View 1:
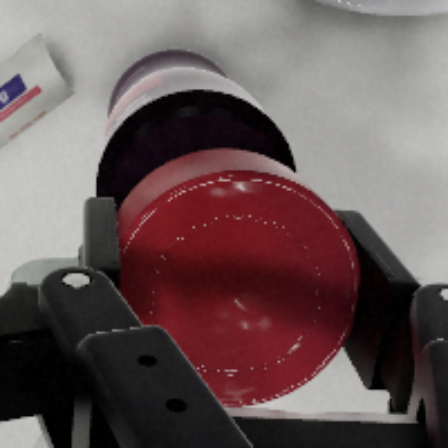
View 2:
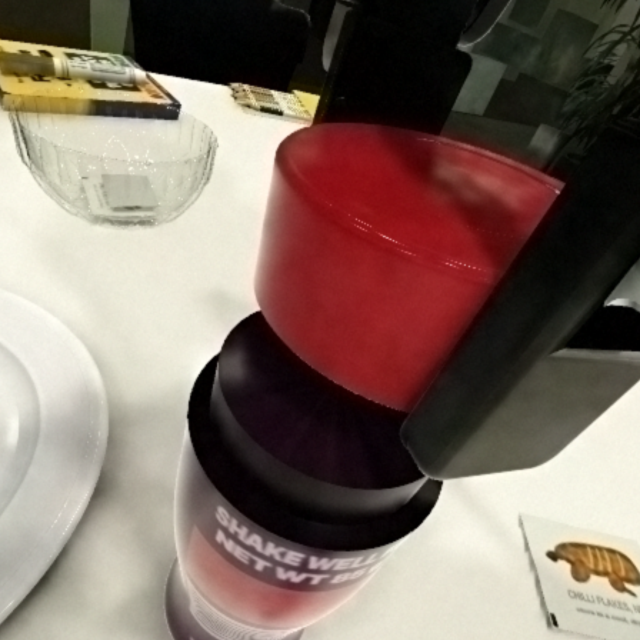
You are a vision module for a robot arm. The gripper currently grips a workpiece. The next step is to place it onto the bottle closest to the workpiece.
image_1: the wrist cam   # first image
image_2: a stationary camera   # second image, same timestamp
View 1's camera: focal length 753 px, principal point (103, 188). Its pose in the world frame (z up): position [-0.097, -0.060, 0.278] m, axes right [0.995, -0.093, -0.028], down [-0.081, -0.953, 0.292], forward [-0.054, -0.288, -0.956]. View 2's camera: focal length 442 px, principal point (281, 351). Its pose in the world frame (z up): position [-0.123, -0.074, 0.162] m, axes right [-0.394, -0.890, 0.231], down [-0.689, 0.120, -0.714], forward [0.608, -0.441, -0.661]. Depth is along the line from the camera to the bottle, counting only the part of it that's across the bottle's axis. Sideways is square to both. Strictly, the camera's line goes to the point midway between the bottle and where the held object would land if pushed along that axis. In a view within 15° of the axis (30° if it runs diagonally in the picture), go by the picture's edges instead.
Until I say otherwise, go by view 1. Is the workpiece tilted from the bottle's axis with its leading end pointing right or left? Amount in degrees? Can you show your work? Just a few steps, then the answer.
Leading end at (218, 259)
20 mm back along its center line: (234, 295)
If it were straight, that would be at (231, 299)
The difference has a component of 4.3 px right
At about 5.24 px/mm, that's 4.3 / 5.24 = 0.8 mm
Its rear end leans asin(0.8 / 20) = 2° that way, so its leading end points left
Final answer: Left, 2°
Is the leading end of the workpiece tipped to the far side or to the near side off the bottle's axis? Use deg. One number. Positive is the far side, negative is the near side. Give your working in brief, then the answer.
If it were straight, the workpiece would be seen about 23° from end-on
It's seen about 22° from end-on
Its rear end leans 23 - 22 = 1° to the near side, so its leading end points to the far side
Final answer: 1
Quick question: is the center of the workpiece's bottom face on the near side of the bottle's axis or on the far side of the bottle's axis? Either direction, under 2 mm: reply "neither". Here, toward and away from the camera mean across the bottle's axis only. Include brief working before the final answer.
View 1: leading end at (218, 259), bottle at (200, 203)
View 2: leading end at (403, 303), bottle at (339, 378)
Let g be the gap along the axis, d the offset away from view 1's camera, and s the offset to the right in view 1
s ≈ 0.2 mm
In view 1 it looks 12.8 mm out along the axis: 0.33 g + 0.95 d = 12.8
In view 2 it looks 15.6 mm out along the axis: 0.74 g + 0.58 d + 0.33 s = 15.6
Solving: g = 14.3 mm, d = 8.5 mm
Final answer: Far side
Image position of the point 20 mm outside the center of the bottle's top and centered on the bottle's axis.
(209, 234)
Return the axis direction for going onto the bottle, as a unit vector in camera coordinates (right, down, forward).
[0.03, -0.29, 0.96]
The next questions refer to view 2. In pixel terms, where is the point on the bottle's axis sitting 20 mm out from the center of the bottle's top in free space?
(383, 284)
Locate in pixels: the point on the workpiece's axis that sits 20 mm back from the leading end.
(457, 183)
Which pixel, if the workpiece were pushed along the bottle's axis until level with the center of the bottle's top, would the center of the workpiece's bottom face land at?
(371, 363)
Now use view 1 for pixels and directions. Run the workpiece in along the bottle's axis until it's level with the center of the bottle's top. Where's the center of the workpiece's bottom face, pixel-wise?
(211, 236)
